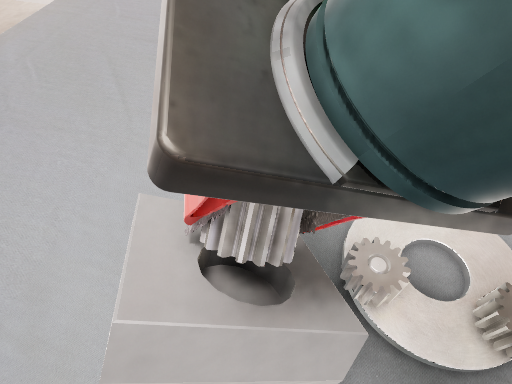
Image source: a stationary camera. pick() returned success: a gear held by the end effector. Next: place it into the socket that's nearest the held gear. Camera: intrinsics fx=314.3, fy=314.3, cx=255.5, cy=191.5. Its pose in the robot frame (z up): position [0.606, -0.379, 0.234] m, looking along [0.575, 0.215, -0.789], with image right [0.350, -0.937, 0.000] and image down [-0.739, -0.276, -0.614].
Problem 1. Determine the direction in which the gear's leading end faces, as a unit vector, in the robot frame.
[-0.71, -0.04, -0.70]

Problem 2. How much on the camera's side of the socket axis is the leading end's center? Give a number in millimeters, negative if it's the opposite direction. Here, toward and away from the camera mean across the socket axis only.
-1

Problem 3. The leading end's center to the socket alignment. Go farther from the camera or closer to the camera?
Closer

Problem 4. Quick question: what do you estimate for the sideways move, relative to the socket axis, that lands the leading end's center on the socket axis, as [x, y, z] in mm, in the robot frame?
[-1.0, -3.8, 0.2]

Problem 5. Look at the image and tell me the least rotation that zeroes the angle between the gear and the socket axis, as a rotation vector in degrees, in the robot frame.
[7, -9, -6]

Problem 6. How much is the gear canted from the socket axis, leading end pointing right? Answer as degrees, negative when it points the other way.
8

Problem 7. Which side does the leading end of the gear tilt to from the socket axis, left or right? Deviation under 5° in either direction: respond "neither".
Right

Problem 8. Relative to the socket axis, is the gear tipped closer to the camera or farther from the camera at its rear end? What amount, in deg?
11° farther

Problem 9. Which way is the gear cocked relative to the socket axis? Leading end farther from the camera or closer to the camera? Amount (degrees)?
11° closer

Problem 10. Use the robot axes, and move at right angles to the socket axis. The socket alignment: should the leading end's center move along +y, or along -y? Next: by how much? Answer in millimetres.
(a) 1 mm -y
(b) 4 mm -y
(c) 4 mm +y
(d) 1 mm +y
b

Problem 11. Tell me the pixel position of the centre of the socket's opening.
(247, 268)

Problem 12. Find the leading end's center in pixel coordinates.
(246, 247)

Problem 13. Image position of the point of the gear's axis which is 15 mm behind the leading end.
(253, 215)

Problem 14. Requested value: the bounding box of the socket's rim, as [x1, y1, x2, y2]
[197, 240, 295, 305]

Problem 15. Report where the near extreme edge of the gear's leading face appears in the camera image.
(238, 263)

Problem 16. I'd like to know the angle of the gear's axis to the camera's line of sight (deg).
72

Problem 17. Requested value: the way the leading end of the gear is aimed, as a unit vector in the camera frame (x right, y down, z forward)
[-0.21, 0.97, 0.14]

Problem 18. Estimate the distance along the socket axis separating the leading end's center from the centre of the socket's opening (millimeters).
9

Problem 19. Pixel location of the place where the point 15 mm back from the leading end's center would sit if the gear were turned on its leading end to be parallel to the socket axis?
(257, 218)

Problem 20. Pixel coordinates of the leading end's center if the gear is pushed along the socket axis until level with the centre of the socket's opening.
(240, 264)
